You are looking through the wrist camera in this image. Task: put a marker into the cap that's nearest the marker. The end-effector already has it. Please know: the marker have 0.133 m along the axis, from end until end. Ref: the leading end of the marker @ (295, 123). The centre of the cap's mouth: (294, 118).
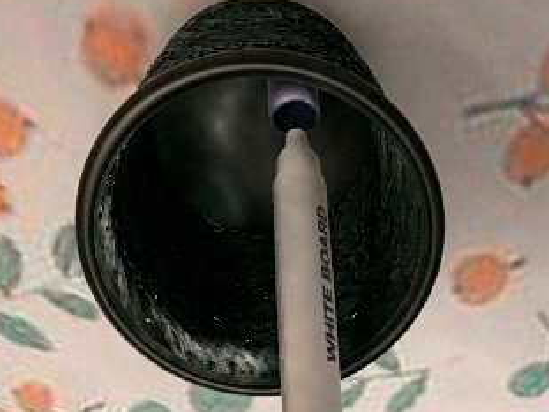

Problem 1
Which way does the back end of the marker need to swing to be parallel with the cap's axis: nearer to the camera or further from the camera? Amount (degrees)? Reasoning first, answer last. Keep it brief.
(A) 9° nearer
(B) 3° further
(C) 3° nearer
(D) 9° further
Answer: If it were straight, the marker would be seen about 49° from end-on
It's seen about 40° from end-on
Its back end leans 49 - 40 = 9° nearer to the camera, so its leading end points further from the camera
=> D
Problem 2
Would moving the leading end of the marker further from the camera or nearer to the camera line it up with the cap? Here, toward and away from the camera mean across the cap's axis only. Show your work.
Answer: Leading end at (295, 123), cap at (294, 118)
Gap along the axis ≈ 3.5 mm
Pushed straight in, it lands at (294, 114)
Its miss has a component of 4.3 px nearer to the camera
Scale that way ≈ 2.34 px/mm
Offset = 4.3 / 2.34 = 1.8 mm
=> further
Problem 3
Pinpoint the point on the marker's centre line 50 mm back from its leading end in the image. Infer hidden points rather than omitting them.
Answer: (302, 250)
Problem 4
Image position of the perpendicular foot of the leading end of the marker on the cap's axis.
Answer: (295, 127)
